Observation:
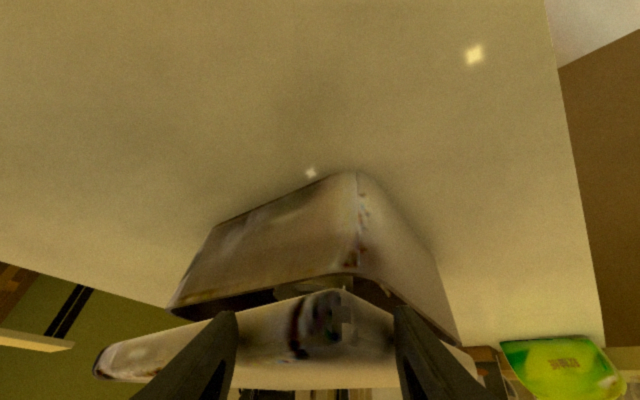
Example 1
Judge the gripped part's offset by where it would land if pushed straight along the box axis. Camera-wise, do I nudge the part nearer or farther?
farther
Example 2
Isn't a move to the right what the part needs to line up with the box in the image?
Yes
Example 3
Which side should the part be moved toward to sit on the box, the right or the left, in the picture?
right
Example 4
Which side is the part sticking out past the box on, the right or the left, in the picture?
left
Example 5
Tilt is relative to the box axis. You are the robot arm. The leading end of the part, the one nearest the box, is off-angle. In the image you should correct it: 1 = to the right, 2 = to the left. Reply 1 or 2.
1
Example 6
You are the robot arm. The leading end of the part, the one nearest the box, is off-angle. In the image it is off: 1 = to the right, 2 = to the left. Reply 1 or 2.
2
